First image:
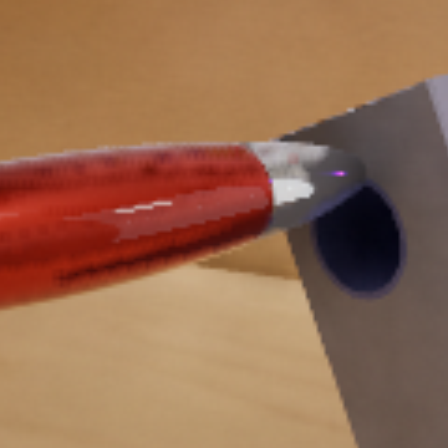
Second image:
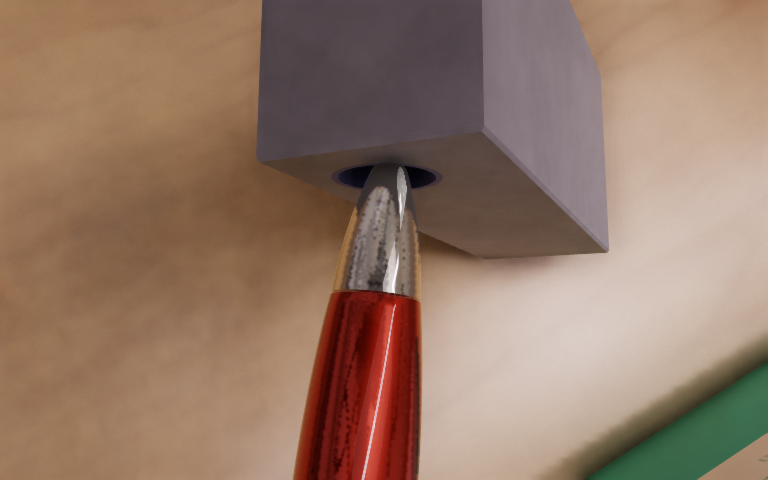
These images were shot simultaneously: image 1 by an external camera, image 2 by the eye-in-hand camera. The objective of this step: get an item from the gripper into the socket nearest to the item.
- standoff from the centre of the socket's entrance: 0.0005 m
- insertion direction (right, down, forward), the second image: [0.01, -0.99, 0.17]
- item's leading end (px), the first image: [356, 171]
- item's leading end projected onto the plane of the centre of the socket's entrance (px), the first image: [359, 170]
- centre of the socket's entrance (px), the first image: [357, 236]
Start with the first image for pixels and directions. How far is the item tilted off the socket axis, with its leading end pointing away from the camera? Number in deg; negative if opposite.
-4
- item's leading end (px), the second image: [390, 166]
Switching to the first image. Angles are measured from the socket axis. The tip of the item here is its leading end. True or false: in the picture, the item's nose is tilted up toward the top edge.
False
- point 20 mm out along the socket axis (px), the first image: [217, 280]
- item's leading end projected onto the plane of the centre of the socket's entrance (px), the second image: [390, 162]
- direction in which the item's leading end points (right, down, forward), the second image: [0.10, -0.97, 0.20]
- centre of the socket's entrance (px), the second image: [386, 178]
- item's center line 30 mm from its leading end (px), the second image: [362, 437]
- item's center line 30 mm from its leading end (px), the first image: [115, 216]
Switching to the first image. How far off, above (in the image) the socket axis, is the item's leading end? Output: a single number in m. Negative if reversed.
0.0065
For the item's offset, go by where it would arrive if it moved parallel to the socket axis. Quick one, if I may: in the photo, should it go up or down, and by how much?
Down, 6.5 mm
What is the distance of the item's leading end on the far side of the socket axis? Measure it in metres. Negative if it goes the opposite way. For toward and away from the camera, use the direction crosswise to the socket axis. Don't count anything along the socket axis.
-0.0033
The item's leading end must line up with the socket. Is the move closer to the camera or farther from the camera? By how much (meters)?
farther, 0.0033 m
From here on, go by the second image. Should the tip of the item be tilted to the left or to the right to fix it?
The tip should be tilted to the left.
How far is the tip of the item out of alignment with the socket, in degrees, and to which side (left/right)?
5 degrees, right
